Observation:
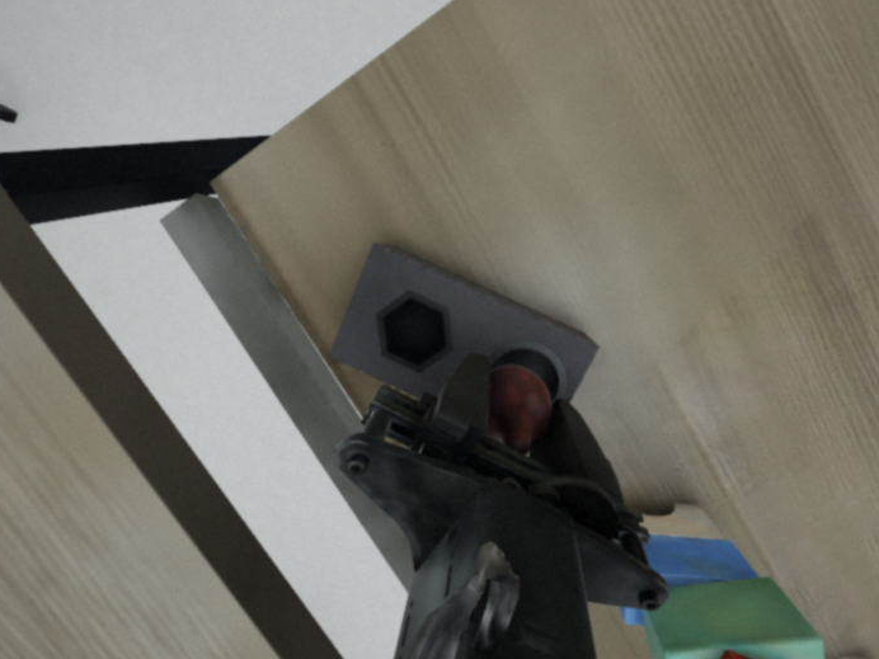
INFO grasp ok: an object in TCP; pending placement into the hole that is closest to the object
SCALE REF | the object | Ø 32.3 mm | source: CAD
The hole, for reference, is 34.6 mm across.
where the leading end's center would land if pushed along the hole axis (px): [509, 378]
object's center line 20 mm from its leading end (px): [513, 419]
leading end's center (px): [509, 394]
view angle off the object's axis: 28 deg
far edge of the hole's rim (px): [525, 415]

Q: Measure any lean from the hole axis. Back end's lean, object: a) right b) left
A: a
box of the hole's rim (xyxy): [488, 348, 559, 416]

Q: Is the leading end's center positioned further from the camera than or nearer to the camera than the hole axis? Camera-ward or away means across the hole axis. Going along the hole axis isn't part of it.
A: nearer

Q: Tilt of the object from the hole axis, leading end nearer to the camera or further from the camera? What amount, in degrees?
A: 8 deg nearer

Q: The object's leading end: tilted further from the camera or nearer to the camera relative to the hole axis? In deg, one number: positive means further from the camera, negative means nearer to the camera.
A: -8
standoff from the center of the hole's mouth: 23.6 mm
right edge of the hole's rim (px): [558, 380]
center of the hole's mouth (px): [523, 382]
